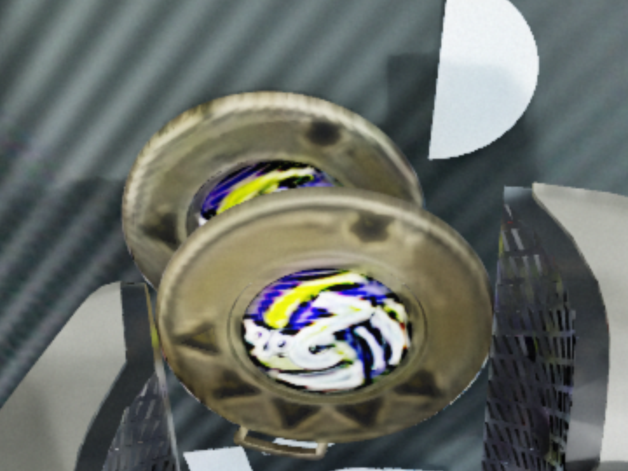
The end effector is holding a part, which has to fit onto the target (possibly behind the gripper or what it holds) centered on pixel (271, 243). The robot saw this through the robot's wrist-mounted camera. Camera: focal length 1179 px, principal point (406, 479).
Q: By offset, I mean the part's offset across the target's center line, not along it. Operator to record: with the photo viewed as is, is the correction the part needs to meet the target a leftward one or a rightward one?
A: Leftward
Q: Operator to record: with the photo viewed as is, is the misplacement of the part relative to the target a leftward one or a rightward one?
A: Rightward
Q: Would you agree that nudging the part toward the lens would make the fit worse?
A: Yes
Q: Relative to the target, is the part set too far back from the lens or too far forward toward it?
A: Too far forward toward the lens, 3.2 mm.
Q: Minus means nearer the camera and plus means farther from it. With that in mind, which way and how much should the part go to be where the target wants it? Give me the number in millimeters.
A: +3.2 mm
